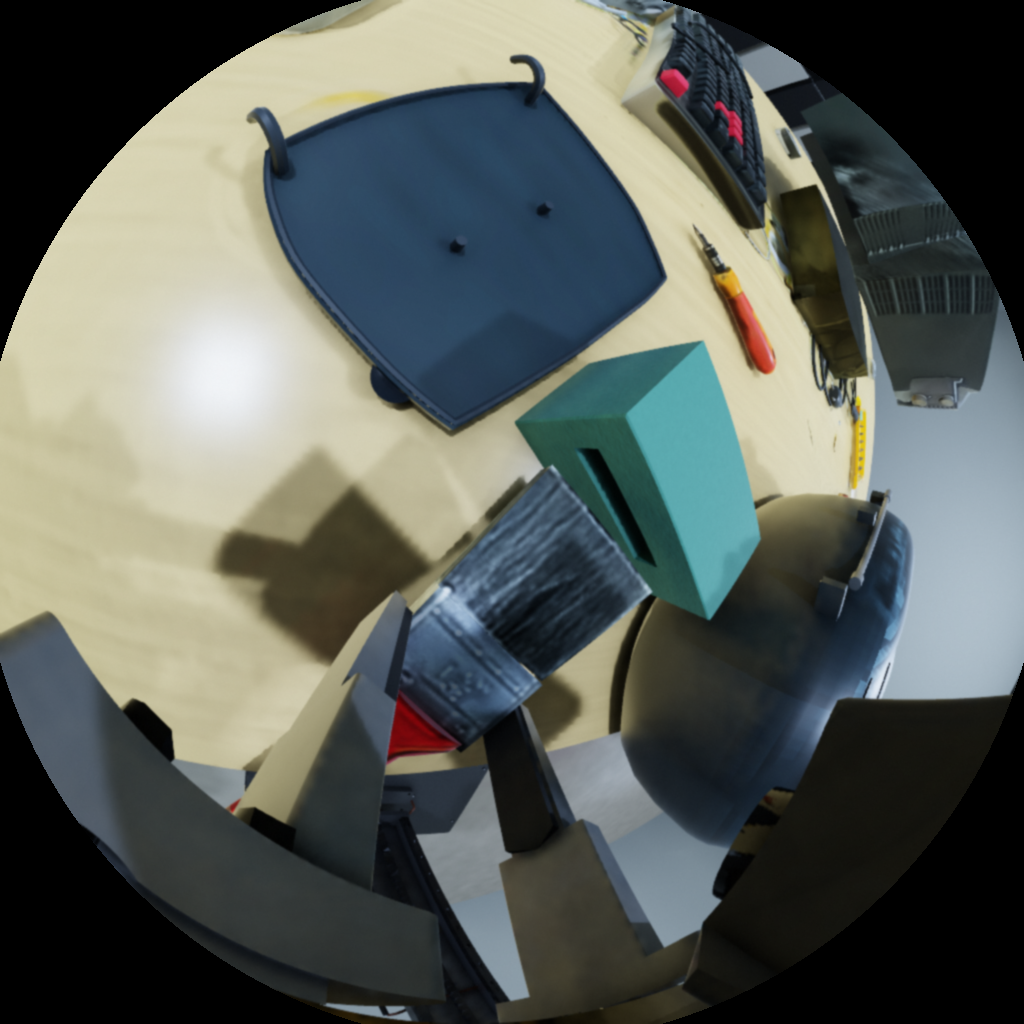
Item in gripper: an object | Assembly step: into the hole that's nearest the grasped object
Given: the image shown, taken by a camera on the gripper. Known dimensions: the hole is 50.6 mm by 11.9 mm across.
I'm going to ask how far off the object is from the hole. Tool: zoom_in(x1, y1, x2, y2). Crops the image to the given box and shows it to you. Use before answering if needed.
zoom_in(390, 340, 850, 800)
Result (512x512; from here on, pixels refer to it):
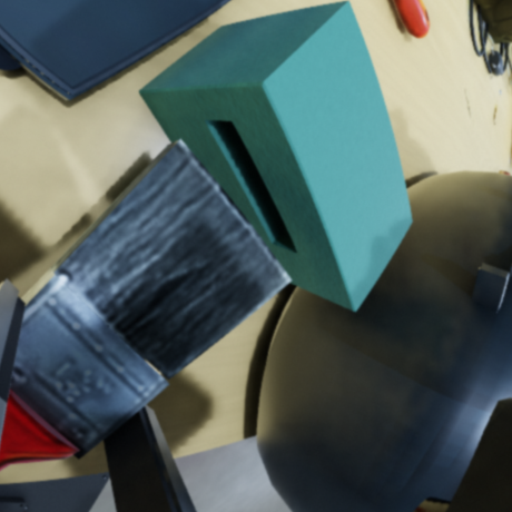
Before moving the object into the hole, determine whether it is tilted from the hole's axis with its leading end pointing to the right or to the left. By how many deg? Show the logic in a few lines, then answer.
Leading end at (233, 213)
50 mm back along its center line: (89, 354)
If it were straight, that would be at (91, 356)
The difference has a component of 2.6 px to the left
At about 4.22 px/mm, that's 2.6 / 4.22 = 0.6 mm
Its back end leans asin(0.6 / 50) = 1° that way, so its leading end points to the right
=> Right, 1°
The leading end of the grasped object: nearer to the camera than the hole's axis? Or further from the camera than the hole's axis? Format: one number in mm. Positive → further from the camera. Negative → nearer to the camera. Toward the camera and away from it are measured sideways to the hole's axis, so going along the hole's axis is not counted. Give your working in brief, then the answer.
Leading end at (233, 213), hole at (256, 191)
Gap along the axis ≈ 13.7 mm
Pushed straight in, it lands at (265, 178)
Its miss has a component of 15.8 px nearer to the camera
Scale that way ≈ 1.63 px/mm
Offset = 15.8 / 1.63 = 9.7 mm
=> -9.7
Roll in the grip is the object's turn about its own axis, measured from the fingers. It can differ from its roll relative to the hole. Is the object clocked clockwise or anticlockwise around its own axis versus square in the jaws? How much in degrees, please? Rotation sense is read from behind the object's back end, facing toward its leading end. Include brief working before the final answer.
Across its leading end, its midline runs from (175, 140) to (283, 277)
Square in the fingers, that would run from (177, 139) to (279, 276)
So it's rolled about 4° anticlockwise
=> Anticlockwise, 4°
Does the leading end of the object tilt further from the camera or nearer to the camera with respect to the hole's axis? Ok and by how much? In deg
Nearer, 1°
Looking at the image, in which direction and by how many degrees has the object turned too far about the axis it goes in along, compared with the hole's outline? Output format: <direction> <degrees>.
counterclockwise 18
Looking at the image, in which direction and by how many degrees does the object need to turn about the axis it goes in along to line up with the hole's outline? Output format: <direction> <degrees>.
clockwise 18
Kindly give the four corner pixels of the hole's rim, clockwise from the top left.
(203, 119), (232, 121), (298, 253), (272, 243)
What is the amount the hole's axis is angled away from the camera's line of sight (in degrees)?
64°
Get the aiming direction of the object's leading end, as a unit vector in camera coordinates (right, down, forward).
[0.72, -0.66, 0.23]
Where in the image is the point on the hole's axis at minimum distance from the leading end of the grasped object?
(226, 223)
